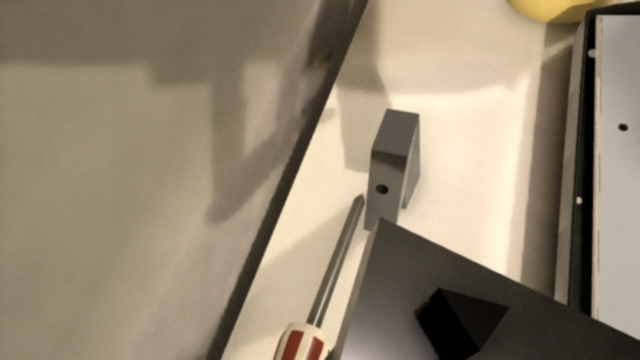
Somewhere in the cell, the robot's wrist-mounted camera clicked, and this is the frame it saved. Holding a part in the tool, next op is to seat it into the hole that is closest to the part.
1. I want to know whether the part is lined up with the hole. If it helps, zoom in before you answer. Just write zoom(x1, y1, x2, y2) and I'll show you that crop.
zoom(310, 160, 410, 260)
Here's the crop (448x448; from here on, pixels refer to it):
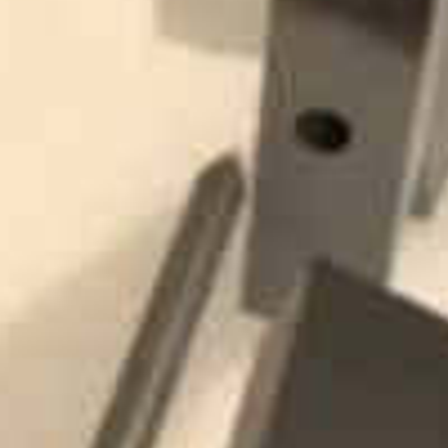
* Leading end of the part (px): [236, 144]
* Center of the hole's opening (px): [322, 131]
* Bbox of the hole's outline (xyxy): [293, 109, 351, 152]
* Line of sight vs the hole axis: 43°
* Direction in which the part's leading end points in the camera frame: [0.32, -0.62, 0.72]
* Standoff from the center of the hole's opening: 2.0 mm
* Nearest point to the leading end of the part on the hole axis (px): [318, 143]
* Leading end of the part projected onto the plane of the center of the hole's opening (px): [240, 132]
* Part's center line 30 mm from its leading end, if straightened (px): [163, 346]

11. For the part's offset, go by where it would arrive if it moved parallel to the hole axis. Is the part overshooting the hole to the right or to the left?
left

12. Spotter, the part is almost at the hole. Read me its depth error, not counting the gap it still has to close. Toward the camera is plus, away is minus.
-4.1 mm

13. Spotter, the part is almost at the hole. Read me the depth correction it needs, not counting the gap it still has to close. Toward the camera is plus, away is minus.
+4.1 mm

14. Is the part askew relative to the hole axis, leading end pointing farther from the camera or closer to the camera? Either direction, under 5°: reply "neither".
neither

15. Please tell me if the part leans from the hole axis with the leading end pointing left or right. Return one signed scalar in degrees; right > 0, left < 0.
1
